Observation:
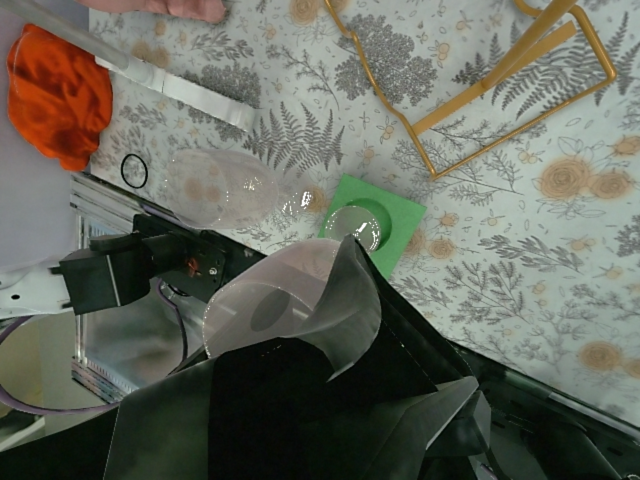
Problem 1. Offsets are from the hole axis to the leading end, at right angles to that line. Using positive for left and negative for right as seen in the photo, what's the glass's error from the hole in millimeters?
+11.7 mm
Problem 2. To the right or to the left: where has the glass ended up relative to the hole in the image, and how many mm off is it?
To the left, 11.7 mm
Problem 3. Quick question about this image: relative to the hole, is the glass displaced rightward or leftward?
It's displaced leftward.
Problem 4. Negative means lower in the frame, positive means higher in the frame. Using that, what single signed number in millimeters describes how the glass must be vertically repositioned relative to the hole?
+8.4 mm
